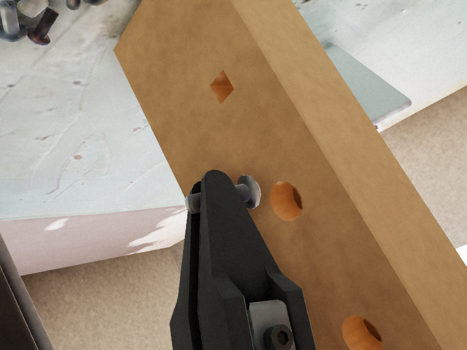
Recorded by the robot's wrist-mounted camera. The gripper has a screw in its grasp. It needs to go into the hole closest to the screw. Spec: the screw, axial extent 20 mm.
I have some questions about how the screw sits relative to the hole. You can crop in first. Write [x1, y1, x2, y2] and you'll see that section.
[180, 70, 360, 250]
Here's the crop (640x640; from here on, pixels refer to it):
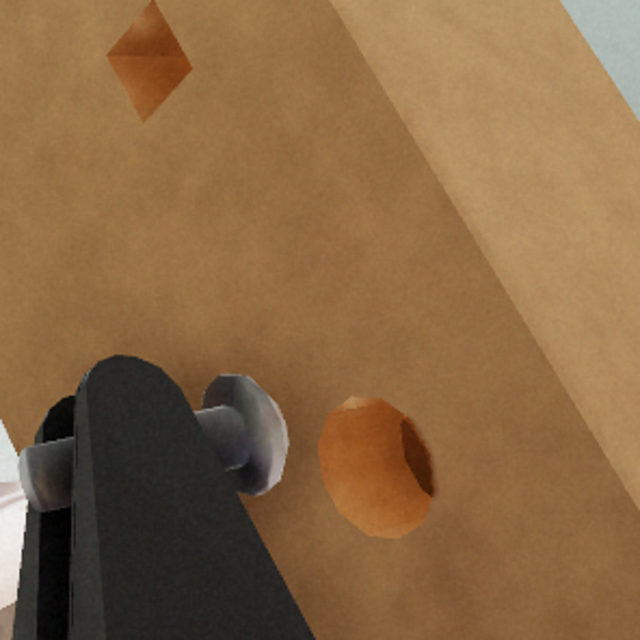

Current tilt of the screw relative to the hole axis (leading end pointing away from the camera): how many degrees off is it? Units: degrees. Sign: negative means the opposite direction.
-12

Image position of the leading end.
(263, 429)

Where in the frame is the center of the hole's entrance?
(374, 467)

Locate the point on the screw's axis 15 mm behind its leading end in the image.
(97, 465)

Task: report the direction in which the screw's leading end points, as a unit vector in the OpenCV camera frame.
[0.82, -0.16, 0.55]

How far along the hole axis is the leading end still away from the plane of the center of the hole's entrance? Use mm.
12.5 mm

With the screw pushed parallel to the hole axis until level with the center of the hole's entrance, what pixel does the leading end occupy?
(362, 407)

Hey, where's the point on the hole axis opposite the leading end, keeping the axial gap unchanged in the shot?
(275, 493)

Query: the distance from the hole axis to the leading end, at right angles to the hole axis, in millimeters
5.0 mm
